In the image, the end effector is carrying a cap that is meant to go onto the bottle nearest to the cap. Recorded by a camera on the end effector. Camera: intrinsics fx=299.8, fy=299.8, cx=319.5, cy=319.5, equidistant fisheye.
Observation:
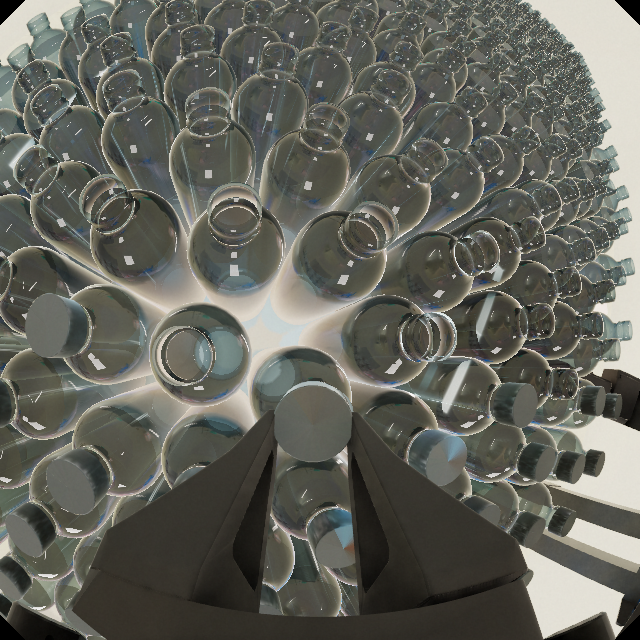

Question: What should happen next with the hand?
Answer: Swing the cap's back end 13° right, pivoting on its leading end. Move the cap 7 mm right and 2 mm toward the bottom of the picture. Then push it straight on.
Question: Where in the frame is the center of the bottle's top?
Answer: [326, 416]
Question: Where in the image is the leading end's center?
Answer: [313, 415]
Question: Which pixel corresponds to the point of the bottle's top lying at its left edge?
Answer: [297, 417]
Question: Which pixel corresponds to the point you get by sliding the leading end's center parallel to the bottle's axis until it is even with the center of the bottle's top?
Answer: [309, 412]
